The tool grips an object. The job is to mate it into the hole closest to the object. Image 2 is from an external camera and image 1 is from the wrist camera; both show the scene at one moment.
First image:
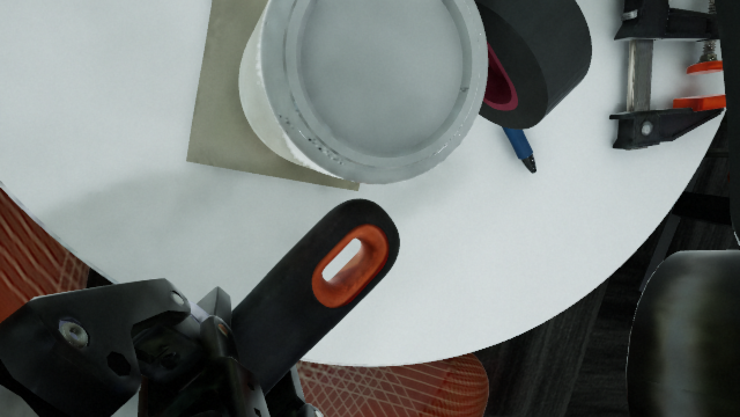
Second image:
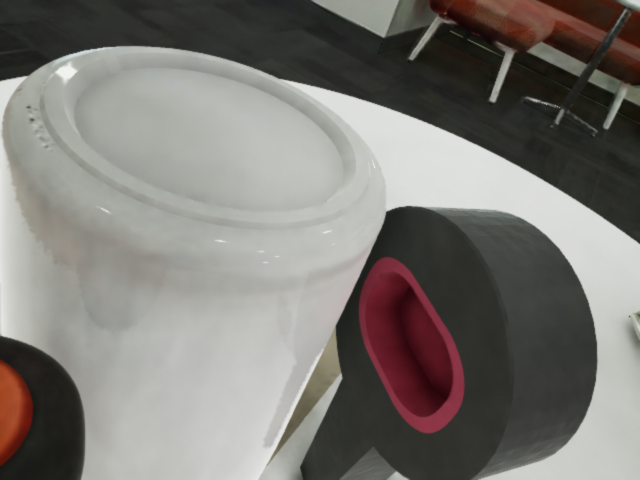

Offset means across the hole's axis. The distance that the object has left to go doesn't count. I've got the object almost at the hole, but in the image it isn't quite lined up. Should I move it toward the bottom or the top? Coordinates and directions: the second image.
top
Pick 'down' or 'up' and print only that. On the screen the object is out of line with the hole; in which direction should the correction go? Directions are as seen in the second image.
up
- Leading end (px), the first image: [386, 214]
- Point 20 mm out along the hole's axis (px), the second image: [338, 349]
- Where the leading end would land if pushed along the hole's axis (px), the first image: [508, 98]
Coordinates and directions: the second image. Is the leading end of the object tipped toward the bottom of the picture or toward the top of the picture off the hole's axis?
Down
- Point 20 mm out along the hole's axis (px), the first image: [450, 97]
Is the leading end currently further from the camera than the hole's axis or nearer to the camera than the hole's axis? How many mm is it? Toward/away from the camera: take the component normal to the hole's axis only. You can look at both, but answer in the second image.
Nearer, 15 mm
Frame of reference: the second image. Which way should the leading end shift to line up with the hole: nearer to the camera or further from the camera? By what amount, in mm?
Further, 15 mm
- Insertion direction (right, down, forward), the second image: [0.88, 0.00, 0.48]
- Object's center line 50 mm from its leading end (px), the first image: [301, 293]
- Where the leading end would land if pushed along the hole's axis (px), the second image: [448, 380]
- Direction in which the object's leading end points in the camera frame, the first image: [0.73, -0.66, 0.17]
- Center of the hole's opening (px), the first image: [480, 70]
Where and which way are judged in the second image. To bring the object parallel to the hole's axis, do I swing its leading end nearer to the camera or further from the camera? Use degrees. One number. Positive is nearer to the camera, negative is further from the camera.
1
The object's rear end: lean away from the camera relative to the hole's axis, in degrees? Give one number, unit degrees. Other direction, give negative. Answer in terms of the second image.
-1
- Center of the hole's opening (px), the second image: [403, 341]
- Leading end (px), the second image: [84, 441]
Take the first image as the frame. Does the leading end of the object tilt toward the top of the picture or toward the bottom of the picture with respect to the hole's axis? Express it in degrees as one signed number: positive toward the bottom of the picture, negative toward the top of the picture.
1
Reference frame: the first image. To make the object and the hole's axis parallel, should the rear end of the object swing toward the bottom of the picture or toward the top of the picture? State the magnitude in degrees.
Down, 1°
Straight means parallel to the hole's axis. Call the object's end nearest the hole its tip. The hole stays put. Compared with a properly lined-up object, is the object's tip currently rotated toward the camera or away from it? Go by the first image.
The tip is rotated 3° away from the camera.
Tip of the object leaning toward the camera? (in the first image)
No
